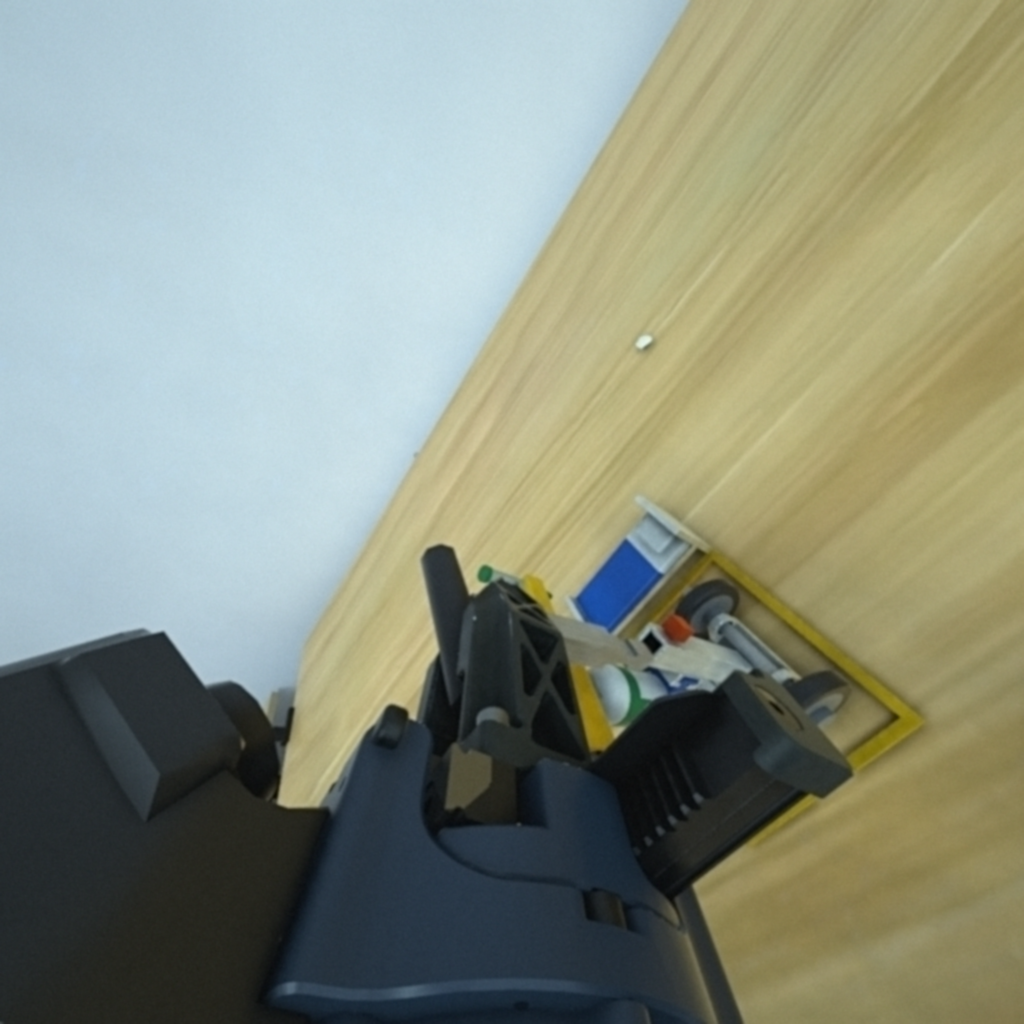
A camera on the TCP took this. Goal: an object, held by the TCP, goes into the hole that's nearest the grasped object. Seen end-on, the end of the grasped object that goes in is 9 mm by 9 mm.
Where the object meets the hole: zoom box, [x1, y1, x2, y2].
[620, 610, 750, 740]
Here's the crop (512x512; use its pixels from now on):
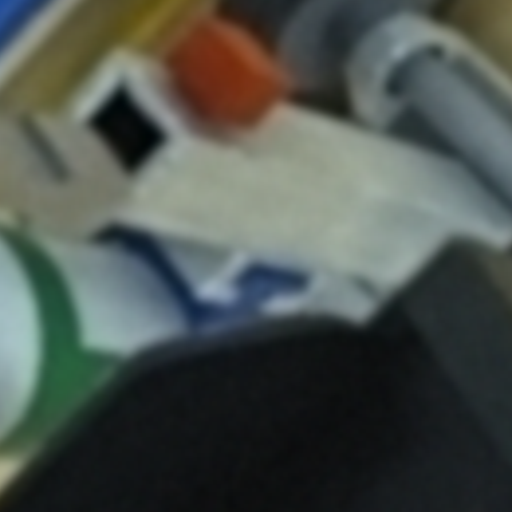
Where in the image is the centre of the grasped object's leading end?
(105, 186)
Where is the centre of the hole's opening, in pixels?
(114, 132)
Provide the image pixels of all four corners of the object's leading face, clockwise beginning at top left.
(106, 140), (144, 190), (104, 233), (67, 182)
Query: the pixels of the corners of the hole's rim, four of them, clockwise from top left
(115, 73), (166, 136), (112, 193), (65, 129)
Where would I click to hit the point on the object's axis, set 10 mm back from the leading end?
(52, 174)
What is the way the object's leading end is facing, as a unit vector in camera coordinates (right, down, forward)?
[0.78, 0.33, 0.52]
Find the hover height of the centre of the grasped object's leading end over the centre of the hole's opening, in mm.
13.1
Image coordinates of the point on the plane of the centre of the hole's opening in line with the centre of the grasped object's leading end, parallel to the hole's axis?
(168, 202)
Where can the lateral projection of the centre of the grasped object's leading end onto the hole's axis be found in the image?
(51, 115)
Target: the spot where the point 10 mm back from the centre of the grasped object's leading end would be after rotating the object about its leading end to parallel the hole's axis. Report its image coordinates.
(53, 173)
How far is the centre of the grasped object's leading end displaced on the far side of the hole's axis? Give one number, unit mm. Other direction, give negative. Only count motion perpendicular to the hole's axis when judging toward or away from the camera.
-8.7
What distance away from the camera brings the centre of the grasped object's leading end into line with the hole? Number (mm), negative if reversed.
8.7
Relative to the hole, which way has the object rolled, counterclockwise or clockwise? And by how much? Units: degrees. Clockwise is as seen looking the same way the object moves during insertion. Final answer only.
0°
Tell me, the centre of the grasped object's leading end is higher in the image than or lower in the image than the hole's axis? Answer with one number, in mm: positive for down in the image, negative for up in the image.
6.3
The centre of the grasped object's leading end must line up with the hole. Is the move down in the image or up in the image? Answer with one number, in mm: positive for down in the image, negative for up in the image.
-6.3
